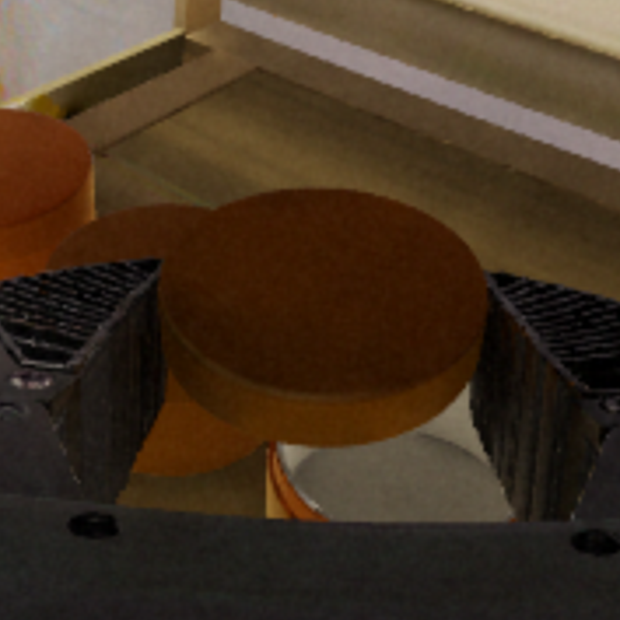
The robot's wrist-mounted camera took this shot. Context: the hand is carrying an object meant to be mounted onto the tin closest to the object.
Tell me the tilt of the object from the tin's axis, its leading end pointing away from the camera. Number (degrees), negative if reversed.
0
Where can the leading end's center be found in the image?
[321, 329]
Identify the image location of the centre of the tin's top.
[413, 435]
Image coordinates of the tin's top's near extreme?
[404, 547]
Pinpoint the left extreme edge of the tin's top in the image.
[273, 419]
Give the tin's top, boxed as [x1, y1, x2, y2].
[273, 343, 549, 545]
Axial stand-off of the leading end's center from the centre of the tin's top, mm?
25.6 mm
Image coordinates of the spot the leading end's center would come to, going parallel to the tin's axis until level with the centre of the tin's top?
[313, 431]
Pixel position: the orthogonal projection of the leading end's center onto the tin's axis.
[430, 334]
